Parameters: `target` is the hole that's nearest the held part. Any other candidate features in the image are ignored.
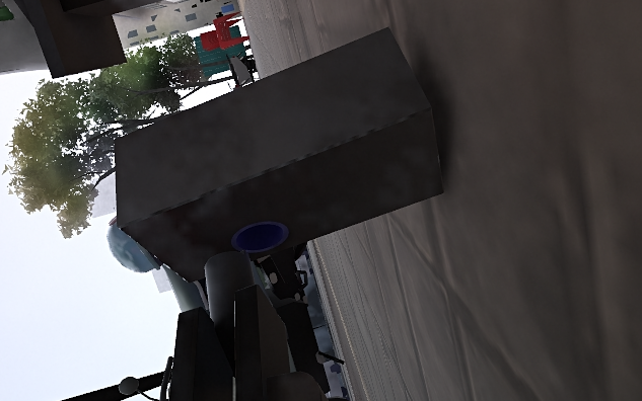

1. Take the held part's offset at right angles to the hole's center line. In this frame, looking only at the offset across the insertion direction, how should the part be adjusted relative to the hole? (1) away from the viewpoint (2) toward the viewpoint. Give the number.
1
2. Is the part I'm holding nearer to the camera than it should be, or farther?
It's nearer than it should be.
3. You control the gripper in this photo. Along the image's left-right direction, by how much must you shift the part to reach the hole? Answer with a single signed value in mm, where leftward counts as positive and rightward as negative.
-11.8 mm
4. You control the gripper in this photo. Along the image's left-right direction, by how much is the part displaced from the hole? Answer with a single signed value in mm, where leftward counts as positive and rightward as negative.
+11.8 mm
